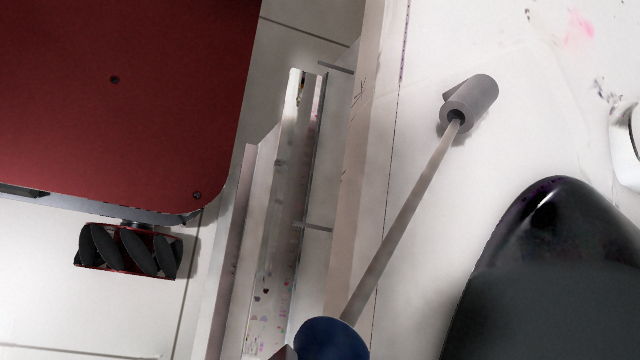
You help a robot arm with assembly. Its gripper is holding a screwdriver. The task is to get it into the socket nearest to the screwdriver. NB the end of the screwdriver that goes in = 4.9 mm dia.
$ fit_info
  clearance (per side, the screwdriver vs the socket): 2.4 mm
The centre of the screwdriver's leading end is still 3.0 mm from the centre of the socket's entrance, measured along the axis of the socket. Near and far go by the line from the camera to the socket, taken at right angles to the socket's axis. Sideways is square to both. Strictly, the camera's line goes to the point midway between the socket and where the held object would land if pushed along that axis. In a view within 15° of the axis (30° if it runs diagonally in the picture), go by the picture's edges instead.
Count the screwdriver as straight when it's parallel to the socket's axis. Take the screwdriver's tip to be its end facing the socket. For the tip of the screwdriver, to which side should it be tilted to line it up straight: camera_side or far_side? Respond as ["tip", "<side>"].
["tip", "camera_side"]
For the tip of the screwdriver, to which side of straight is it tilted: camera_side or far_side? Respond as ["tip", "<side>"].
["tip", "far_side"]
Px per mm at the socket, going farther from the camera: 1.7
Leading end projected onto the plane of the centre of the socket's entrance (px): x=460, y=116
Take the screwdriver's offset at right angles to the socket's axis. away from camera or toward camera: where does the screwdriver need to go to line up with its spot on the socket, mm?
away from camera, 2.0 mm
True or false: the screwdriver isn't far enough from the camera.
True
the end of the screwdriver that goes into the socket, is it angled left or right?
left
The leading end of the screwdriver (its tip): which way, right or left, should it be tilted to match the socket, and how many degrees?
Right, 6°
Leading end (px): x=458, y=119
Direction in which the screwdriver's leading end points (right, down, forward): [0.43, -0.50, 0.75]
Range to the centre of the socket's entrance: 25.4 cm
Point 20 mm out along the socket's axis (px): x=439, y=136
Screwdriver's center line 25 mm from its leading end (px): x=445, y=142
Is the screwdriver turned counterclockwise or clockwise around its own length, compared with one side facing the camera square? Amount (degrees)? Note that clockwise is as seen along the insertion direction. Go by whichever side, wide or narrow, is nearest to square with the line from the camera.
Can't tell exactly from this view: probably between 5 degrees clockwise and 23 degrees counterclockwise. A closer look or another angle would help.
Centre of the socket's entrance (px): x=456, y=117
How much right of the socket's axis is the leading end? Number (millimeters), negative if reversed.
+1.3
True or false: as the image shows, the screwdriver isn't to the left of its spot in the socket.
True
